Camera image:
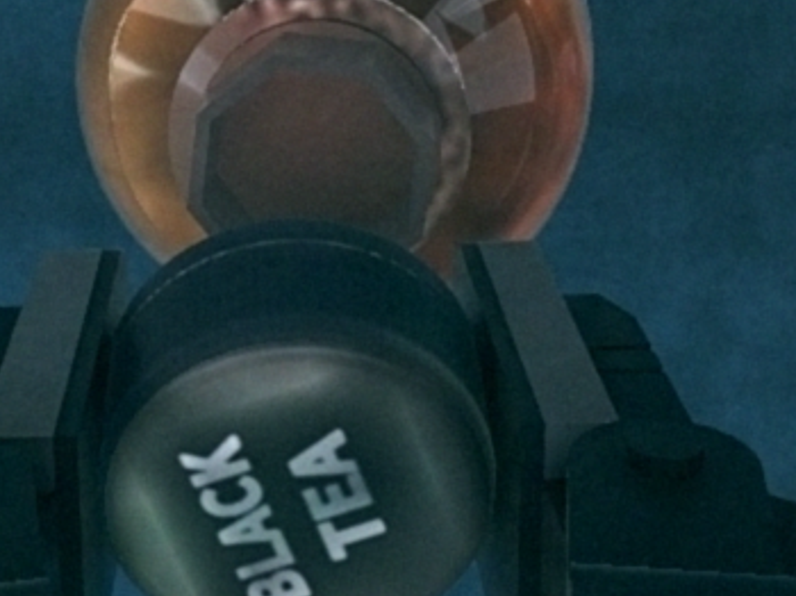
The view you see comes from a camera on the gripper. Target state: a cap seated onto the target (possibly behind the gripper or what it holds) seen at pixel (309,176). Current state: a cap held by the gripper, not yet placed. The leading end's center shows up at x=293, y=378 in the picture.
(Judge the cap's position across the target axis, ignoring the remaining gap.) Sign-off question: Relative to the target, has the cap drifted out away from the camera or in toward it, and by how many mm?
Out away from the camera, 9 mm
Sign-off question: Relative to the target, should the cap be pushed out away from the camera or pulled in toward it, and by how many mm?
In toward the camera, 9 mm
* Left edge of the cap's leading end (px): x=108, y=353
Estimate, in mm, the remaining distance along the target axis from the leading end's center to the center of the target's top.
Can't tell exactly from nearly end-on: probably 23 to 42 mm. A look from the side would settle it.
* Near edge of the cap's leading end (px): x=333, y=219
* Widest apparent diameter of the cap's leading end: 371 px
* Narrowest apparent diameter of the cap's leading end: 311 px
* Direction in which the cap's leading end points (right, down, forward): [-0.04, -0.40, 0.91]
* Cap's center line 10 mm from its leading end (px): x=296, y=454
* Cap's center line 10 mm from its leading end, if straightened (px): x=284, y=425
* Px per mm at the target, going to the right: 10.4
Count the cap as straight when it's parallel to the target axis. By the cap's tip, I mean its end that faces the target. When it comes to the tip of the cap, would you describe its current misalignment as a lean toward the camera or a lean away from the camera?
Toward
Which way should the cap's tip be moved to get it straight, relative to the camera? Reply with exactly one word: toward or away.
away
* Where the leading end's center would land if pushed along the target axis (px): x=313, y=271
